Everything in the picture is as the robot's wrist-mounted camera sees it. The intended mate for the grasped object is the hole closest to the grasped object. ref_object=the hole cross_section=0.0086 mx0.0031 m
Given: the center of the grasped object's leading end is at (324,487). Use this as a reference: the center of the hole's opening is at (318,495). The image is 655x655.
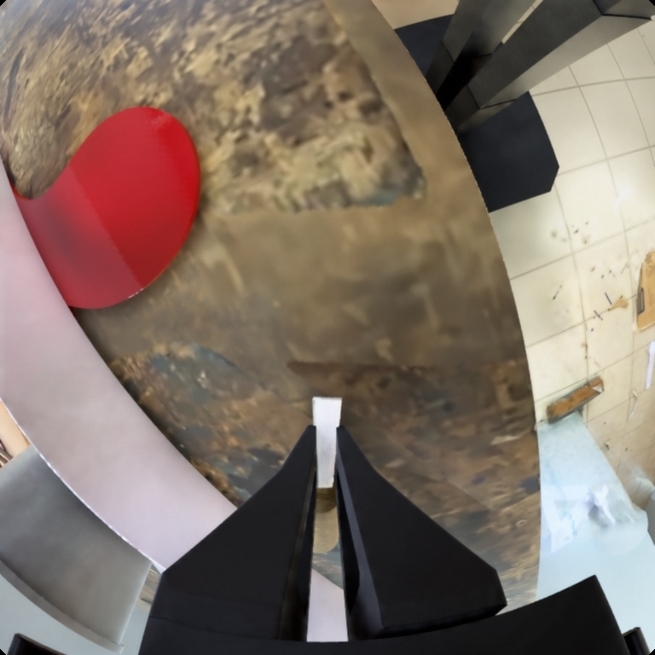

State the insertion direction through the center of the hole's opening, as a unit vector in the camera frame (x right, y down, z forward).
[-0.01, 0.92, 0.39]
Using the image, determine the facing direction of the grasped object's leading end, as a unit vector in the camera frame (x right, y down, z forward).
[-0.02, 0.98, 0.20]
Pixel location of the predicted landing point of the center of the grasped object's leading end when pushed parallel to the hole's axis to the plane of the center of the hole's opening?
(324,495)
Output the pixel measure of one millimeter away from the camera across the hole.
2.0
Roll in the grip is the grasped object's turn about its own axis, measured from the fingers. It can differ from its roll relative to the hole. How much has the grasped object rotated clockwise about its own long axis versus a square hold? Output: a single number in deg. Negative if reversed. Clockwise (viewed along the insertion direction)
9.0
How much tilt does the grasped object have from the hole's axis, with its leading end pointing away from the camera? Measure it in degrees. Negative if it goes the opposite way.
-11.5
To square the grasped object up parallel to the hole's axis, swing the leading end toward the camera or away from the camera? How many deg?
away, 11.5°
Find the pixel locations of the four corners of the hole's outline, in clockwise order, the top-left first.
(308,491), (330,494), (328,500), (306,497)
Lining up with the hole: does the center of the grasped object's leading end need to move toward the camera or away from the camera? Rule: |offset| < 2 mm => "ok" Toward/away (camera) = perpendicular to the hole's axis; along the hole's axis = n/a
ok
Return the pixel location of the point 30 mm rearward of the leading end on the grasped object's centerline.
(326,418)
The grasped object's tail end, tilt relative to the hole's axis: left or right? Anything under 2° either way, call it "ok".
ok
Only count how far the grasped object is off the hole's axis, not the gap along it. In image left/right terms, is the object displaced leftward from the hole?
No
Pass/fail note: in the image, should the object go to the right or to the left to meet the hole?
To the left
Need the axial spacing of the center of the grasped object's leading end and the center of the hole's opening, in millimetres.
5.4 mm
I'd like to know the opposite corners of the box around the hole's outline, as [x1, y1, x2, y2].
[306, 491, 330, 500]
